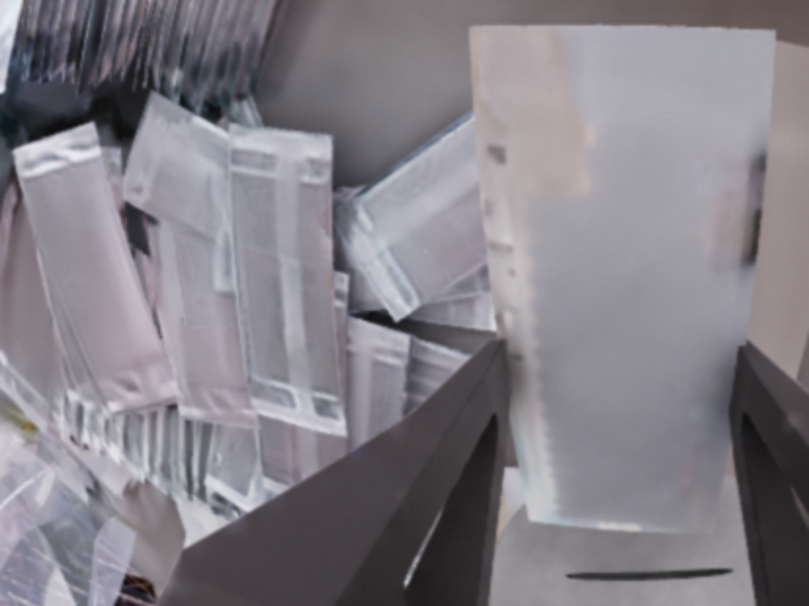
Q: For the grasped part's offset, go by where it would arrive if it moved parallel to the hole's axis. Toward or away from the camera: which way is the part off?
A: Away from the camera

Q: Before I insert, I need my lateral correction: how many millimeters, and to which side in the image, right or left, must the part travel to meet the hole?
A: 9 mm, right

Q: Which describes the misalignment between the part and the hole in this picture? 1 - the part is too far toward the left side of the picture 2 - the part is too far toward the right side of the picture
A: 1

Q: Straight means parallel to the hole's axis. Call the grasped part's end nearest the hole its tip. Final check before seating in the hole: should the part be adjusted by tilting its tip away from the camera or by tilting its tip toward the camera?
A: It should be adjusted by tilting its tip 4° away from the camera.
